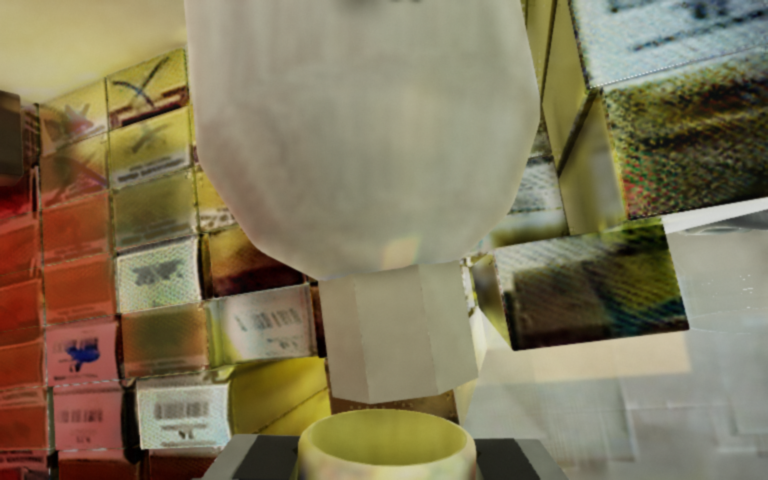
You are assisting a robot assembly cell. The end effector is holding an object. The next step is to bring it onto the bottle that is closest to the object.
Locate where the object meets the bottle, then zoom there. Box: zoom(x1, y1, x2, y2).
zoom(190, 170, 500, 480)
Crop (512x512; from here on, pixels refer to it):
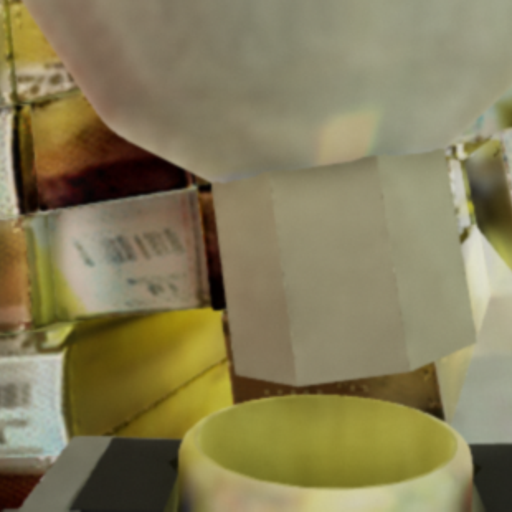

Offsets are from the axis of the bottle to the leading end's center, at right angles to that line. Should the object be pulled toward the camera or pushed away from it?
pulled

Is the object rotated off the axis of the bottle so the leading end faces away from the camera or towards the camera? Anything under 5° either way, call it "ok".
ok

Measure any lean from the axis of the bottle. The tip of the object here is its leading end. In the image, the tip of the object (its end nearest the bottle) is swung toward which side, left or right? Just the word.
right

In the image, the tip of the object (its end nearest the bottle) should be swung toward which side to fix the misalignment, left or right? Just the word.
left
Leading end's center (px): (325, 433)
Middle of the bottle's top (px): (356, 347)
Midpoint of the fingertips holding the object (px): (323, 489)
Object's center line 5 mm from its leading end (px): (324, 478)
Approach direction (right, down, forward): [-0.15, -0.98, 0.12]
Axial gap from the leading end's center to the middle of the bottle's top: 10 mm
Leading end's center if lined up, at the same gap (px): (369, 435)
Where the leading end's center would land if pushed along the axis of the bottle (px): (313, 348)
